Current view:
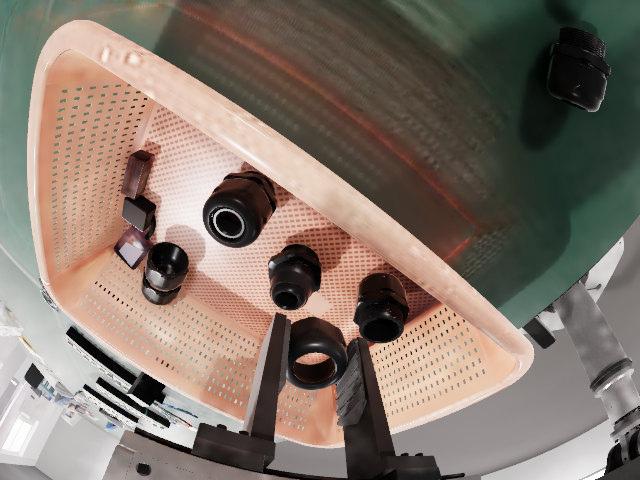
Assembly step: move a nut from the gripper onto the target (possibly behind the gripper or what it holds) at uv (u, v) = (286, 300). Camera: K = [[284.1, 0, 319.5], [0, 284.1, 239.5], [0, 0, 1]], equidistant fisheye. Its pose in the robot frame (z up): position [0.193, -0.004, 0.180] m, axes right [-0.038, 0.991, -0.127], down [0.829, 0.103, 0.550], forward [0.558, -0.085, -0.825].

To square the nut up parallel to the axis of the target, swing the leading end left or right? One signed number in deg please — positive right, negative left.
8

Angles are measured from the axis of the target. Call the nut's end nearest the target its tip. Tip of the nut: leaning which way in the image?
Left

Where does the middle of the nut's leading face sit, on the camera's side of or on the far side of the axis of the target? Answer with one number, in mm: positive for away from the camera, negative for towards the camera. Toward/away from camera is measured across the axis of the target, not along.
2.8

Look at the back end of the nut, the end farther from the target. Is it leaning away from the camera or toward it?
Toward it

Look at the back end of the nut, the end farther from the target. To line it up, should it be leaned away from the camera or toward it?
Away

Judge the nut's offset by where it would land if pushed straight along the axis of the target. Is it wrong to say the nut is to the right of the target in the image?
No

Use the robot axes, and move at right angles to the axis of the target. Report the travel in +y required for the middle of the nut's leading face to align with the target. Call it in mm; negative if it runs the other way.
-20.8

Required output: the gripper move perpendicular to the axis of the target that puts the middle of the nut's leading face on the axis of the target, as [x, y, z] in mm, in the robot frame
[-6.2, -20.8, 0.0]

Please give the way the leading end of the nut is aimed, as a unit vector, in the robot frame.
[0.35, -0.20, -0.91]

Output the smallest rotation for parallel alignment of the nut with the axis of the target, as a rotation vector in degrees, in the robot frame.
[12, 21, 0]
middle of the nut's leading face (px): (310, 343)
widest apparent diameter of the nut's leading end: 61 px
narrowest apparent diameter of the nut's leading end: 50 px
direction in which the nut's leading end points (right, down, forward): [-0.10, -0.23, 0.97]
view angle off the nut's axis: 34°
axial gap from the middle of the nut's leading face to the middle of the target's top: 28.1 mm
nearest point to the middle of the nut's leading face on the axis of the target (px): (277, 332)
